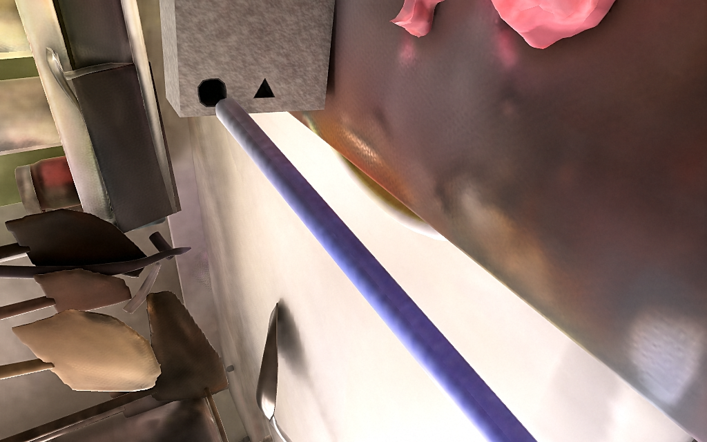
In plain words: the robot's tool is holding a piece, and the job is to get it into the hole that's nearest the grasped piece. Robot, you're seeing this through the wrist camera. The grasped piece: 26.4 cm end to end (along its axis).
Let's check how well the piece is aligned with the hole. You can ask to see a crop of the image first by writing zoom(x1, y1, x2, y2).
zoom(160, 60, 260, 160)
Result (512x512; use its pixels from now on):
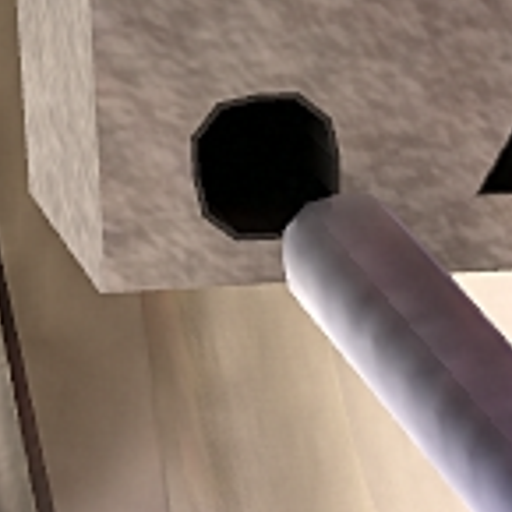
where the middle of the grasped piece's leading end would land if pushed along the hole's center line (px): (284, 188)
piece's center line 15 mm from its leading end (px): (437, 363)
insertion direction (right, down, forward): [-0.49, -0.49, 0.72]
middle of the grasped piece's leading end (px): (331, 238)
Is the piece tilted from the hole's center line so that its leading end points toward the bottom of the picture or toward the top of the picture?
up
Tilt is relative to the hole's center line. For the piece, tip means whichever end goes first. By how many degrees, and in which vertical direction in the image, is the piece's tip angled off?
9.4° up
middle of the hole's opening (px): (267, 167)
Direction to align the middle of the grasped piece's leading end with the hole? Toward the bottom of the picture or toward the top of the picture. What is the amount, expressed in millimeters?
1 mm up
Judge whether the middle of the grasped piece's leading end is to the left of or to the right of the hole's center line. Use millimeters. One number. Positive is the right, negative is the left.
1
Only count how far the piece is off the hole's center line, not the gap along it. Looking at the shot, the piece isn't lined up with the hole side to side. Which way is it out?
Right
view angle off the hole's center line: 22.9 deg
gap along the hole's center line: 10 mm
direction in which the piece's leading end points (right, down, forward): [-0.55, -0.60, 0.59]
